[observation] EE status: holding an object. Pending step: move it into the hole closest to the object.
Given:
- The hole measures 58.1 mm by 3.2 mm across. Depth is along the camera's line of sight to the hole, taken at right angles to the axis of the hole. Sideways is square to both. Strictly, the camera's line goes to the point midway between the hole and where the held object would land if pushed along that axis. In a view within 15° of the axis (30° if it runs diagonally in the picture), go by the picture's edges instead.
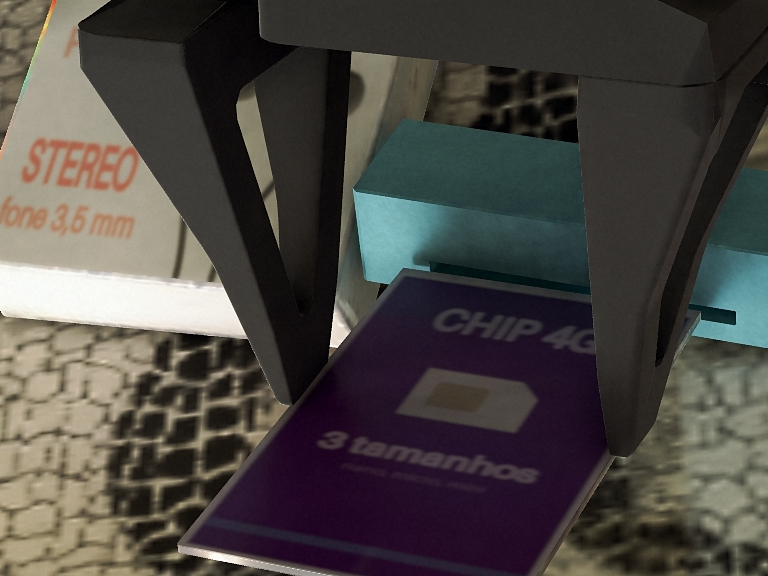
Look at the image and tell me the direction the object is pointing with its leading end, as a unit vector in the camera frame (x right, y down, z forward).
[0.39, -0.48, 0.78]
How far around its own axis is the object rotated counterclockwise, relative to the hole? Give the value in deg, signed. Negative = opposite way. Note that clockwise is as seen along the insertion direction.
1.2
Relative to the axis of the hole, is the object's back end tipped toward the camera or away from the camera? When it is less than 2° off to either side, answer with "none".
Toward
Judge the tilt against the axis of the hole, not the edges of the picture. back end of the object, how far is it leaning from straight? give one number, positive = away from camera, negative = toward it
-5.6°
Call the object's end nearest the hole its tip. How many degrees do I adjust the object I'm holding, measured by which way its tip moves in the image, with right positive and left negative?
-2.9°
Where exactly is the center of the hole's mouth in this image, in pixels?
(579, 292)
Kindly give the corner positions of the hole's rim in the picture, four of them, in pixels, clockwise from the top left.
(429, 260), (735, 311), (736, 325), (430, 274)
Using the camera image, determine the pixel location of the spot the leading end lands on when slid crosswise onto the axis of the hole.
(574, 301)
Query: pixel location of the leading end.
(549, 293)
